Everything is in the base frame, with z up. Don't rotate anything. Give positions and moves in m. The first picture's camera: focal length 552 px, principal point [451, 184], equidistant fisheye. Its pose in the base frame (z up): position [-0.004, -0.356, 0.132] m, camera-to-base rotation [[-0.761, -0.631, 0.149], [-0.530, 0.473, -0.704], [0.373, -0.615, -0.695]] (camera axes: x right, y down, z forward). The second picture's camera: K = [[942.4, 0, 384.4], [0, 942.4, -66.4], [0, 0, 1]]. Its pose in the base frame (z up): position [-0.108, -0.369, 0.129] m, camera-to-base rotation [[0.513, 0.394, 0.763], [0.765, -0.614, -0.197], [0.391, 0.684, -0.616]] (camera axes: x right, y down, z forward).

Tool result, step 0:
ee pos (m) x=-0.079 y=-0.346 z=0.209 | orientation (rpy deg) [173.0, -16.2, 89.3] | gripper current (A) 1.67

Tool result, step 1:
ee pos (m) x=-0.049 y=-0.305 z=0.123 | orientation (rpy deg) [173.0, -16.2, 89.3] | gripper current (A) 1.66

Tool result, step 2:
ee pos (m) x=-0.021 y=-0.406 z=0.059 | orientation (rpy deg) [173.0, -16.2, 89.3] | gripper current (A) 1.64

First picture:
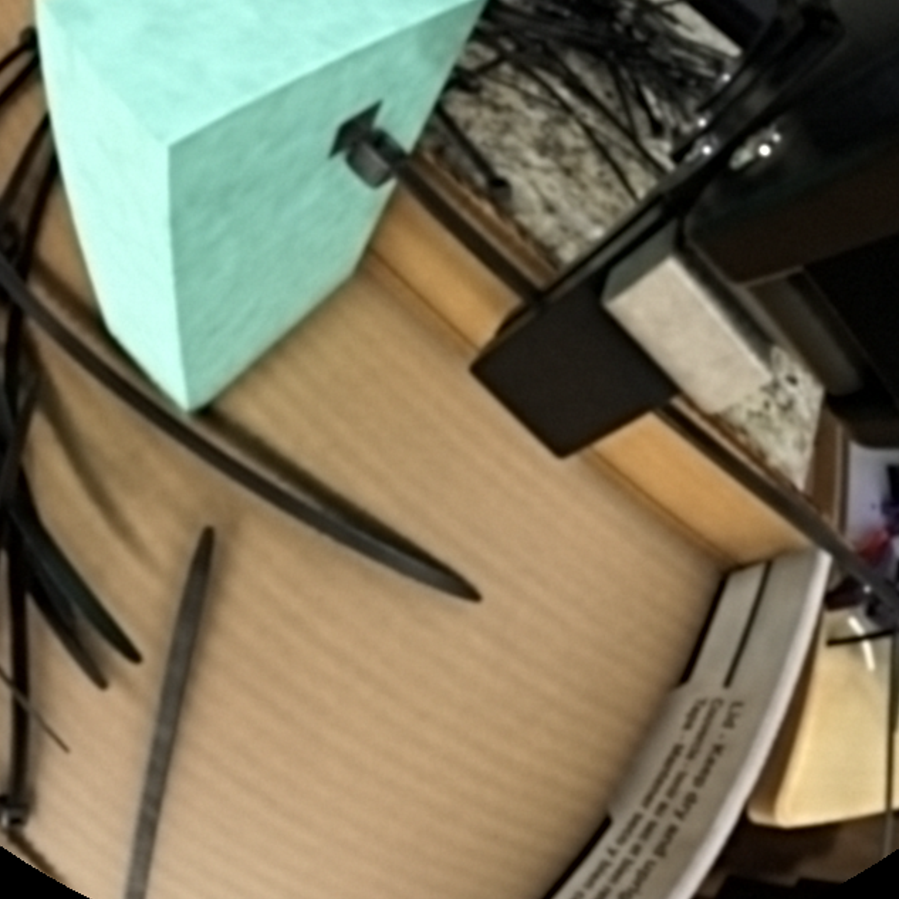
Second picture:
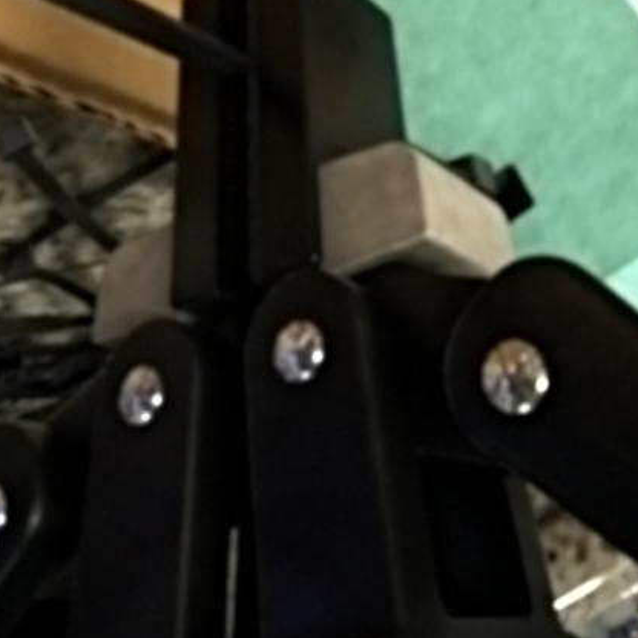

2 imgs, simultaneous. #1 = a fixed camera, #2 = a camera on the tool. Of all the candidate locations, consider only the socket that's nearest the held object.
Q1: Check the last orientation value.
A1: [173.0, -16.2, 89.3]
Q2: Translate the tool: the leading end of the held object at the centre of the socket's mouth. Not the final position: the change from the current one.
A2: x=0.001 y=0.002 z=0.003
